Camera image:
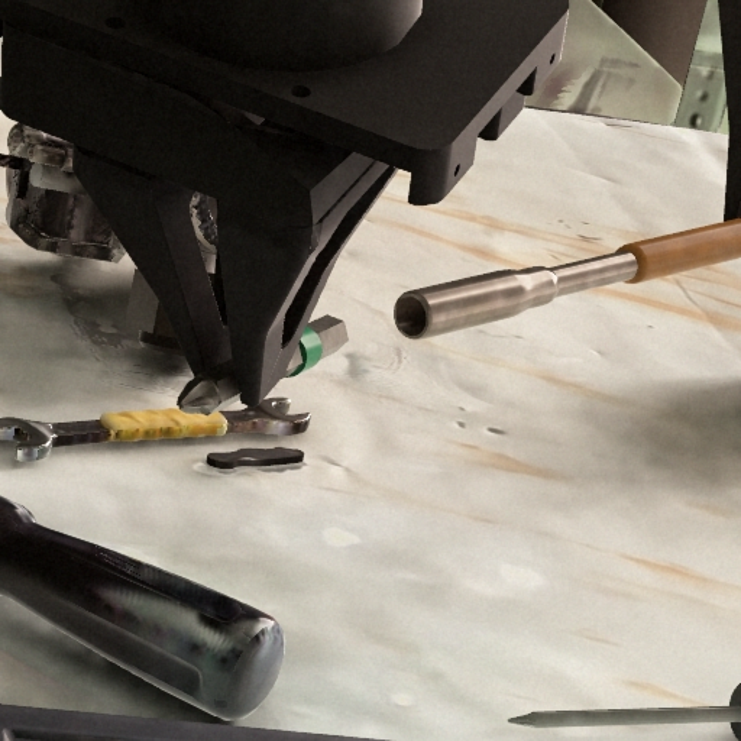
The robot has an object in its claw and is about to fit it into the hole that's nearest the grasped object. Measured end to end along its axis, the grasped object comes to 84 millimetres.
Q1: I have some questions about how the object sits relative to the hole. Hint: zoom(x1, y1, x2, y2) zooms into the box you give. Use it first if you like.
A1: zoom(180, 160, 520, 500)
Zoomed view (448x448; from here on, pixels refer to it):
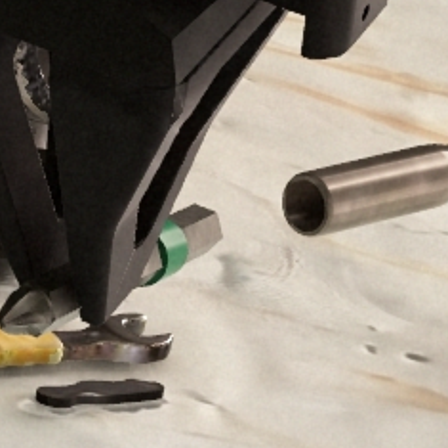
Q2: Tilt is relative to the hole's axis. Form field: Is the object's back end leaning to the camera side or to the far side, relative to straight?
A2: The back end leans 19° to the camera side.
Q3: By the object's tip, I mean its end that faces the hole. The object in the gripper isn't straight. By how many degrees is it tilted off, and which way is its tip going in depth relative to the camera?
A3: 19°, tip away from the camera
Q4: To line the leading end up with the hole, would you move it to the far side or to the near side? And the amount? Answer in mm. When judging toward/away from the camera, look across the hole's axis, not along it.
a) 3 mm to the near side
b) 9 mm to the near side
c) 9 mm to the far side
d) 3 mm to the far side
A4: d
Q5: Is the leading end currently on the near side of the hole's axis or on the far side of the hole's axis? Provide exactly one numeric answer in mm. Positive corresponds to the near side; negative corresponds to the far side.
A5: 3
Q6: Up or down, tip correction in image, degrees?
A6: Down 5°
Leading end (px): (201, 227)
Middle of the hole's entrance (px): (305, 205)
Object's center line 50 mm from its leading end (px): (88, 282)
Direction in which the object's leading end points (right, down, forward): [0.37, -0.19, 0.91]
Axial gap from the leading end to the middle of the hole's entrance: 32 mm
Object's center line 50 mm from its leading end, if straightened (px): (3, 275)
